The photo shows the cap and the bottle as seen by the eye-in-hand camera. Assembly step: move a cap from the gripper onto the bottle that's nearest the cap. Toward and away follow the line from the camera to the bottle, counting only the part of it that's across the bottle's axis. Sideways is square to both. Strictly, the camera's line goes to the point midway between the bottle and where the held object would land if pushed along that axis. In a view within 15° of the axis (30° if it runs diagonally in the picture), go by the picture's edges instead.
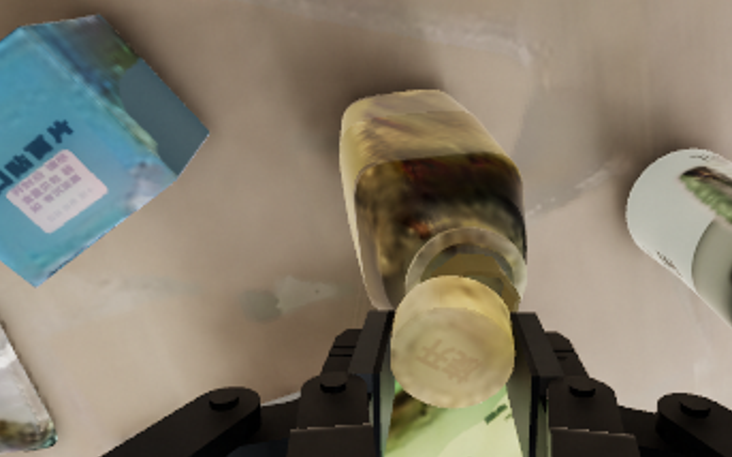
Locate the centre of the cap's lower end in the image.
(451, 325)
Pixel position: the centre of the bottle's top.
(476, 310)
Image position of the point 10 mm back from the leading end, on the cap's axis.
(453, 348)
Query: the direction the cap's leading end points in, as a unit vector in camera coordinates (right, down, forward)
[-0.01, -0.36, 0.93]
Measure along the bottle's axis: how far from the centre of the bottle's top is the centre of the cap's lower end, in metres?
0.0057 m
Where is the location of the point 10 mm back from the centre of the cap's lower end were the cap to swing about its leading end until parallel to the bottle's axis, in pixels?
(460, 347)
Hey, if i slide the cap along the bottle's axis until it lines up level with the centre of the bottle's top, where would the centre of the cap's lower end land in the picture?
(447, 313)
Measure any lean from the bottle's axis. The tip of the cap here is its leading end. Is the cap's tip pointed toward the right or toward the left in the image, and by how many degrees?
Toward the right, 8.5°
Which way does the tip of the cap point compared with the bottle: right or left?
Right
